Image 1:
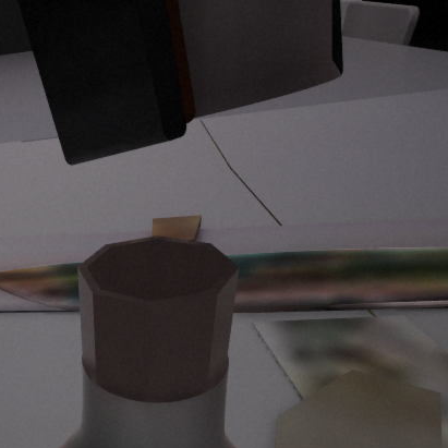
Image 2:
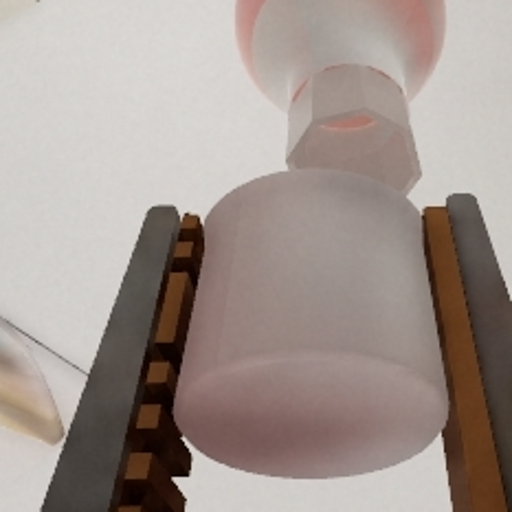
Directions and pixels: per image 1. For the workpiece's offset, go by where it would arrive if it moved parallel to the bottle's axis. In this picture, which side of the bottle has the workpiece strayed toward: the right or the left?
It has strayed toward the right.
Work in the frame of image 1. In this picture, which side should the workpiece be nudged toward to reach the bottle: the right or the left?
It should be nudged toward the left.
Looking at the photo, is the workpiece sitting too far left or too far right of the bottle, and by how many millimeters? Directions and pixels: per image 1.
Too far right, 6 mm
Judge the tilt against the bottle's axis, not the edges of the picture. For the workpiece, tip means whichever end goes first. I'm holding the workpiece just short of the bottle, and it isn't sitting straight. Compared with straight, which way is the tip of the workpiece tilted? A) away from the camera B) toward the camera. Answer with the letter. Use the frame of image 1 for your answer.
B
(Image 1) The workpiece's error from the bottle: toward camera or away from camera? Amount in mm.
Away from camera, 4 mm.
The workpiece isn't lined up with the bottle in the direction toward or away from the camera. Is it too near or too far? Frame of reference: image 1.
Too far
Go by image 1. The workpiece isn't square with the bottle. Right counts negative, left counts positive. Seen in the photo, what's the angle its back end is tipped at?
9°
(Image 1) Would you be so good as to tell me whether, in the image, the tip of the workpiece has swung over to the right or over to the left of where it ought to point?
It has swung 9° over to the right.
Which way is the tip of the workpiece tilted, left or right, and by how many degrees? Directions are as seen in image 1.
Right, 9 degrees
